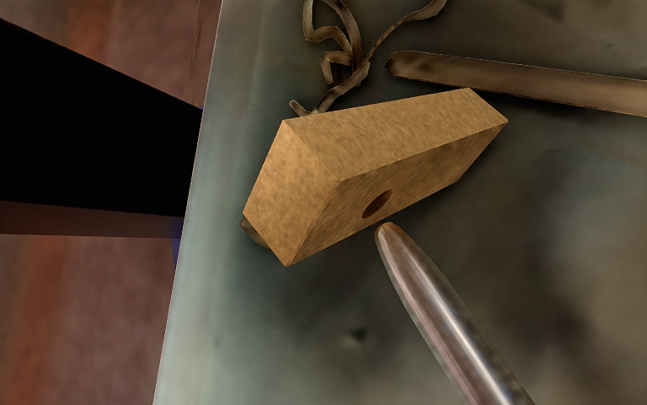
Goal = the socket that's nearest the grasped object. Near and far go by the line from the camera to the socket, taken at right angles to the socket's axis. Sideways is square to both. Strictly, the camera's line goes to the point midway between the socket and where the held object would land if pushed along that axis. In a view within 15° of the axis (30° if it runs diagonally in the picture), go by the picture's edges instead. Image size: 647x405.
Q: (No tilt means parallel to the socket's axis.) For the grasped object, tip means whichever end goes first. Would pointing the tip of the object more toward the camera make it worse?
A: No
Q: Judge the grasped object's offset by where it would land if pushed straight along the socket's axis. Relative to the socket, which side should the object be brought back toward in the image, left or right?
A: Right
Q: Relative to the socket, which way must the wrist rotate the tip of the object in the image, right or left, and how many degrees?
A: Left, 9 degrees
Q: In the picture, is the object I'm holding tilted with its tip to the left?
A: No
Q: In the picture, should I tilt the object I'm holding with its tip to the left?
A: Yes
